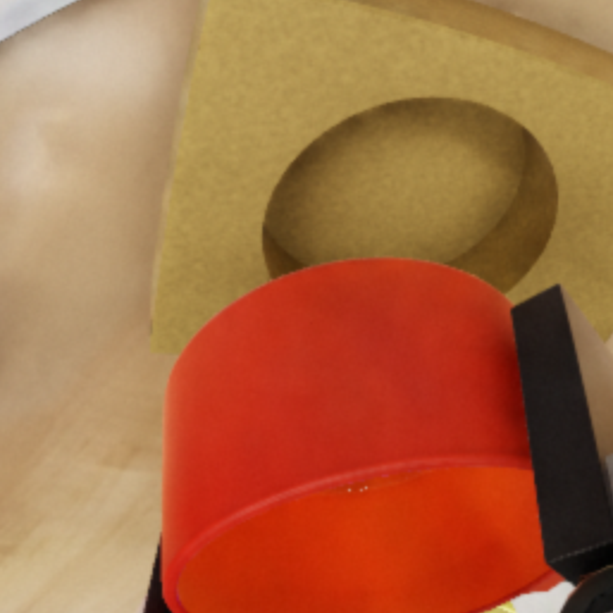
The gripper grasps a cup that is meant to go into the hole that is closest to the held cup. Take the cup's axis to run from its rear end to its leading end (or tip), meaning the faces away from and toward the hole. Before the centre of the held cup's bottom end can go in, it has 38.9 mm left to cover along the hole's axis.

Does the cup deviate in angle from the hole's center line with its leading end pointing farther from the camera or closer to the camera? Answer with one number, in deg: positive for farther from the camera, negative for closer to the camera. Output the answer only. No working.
0
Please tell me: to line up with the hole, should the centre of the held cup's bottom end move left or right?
right
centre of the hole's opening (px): (416, 232)
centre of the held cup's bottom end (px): (351, 391)
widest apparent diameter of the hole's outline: 303 px
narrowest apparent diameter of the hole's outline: 229 px
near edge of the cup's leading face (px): (295, 263)
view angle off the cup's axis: 53 deg
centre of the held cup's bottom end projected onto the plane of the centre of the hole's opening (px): (317, 243)
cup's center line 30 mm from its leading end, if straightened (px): (388, 556)
